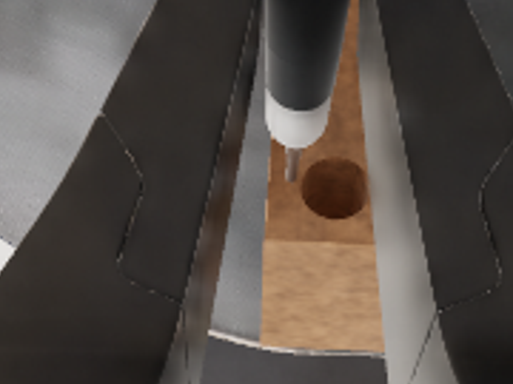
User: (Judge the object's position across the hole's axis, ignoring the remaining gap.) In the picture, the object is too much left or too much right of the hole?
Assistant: Too much left
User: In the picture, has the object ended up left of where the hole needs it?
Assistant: Yes
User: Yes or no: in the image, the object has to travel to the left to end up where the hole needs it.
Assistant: No
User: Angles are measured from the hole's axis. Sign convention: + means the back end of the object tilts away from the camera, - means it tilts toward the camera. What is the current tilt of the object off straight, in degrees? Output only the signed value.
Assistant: -4
